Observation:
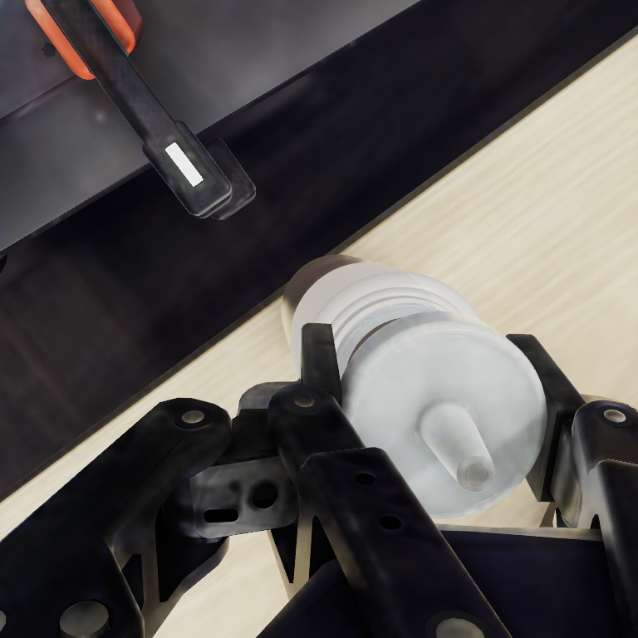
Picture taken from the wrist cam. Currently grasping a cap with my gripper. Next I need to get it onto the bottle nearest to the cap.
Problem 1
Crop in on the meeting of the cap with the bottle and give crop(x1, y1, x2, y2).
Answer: crop(328, 210, 638, 520)
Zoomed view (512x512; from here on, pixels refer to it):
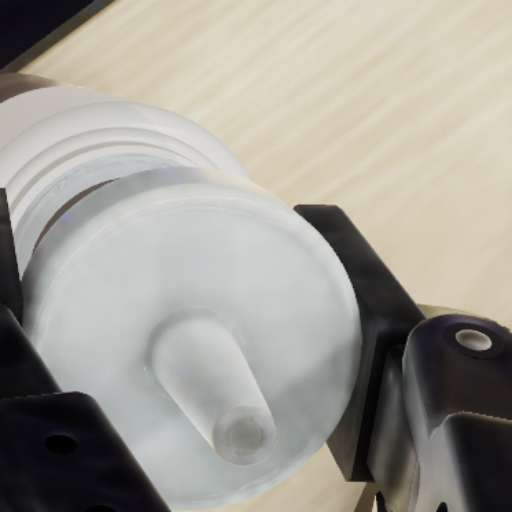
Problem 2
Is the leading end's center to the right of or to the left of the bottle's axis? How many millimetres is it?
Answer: 1.1 mm right
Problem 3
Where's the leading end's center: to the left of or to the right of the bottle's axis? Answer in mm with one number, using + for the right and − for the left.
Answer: 1.1
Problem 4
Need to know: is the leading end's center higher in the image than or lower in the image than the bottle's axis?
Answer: lower
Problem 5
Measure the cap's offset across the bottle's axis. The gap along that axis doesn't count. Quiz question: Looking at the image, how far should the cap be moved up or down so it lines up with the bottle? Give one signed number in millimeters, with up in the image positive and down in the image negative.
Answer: +1.2 mm
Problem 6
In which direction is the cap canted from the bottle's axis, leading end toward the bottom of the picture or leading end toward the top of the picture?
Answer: up
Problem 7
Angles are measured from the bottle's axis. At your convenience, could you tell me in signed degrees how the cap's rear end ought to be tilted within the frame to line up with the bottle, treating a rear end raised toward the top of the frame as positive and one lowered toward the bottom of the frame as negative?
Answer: +4.1°
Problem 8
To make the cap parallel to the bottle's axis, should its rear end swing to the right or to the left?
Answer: right
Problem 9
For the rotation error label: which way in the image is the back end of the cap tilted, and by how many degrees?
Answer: Left, 2.2°
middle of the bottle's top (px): (135, 284)
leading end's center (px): (175, 325)
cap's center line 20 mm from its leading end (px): (213, 383)
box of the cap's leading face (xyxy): [13, 166, 335, 475]
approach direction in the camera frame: [-0.09, -0.12, 0.99]
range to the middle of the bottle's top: 16.7 cm
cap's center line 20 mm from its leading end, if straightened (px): (220, 371)
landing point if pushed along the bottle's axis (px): (143, 292)
